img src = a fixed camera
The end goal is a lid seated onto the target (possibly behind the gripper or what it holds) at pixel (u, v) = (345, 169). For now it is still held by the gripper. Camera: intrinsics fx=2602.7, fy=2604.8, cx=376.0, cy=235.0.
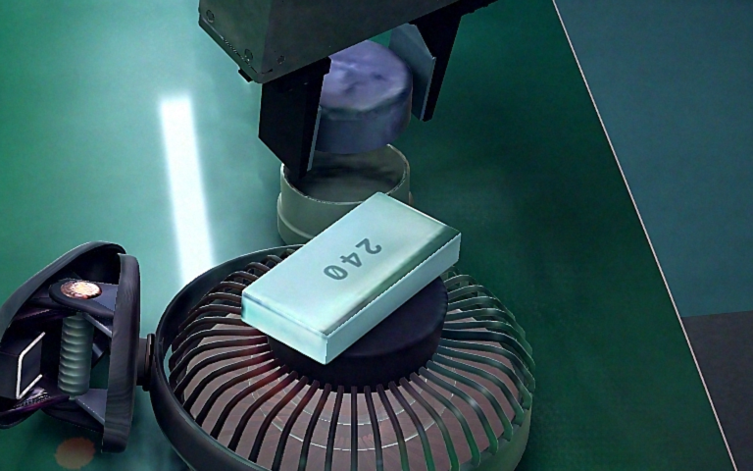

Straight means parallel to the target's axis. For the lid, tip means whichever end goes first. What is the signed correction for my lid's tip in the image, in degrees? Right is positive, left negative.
2°
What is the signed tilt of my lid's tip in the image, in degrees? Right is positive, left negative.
-2°
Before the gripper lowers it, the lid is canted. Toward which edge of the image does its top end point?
Right
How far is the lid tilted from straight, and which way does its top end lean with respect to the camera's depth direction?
4 degrees, top end toward the camera
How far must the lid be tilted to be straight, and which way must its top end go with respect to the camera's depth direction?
4 degrees, top end away from the camera
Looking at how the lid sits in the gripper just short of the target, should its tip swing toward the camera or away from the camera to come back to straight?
Its tip should swing 4° toward the camera.
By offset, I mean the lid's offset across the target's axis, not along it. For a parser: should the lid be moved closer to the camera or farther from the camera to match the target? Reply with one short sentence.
It should be moved closer to the camera.
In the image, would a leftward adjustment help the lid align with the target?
No
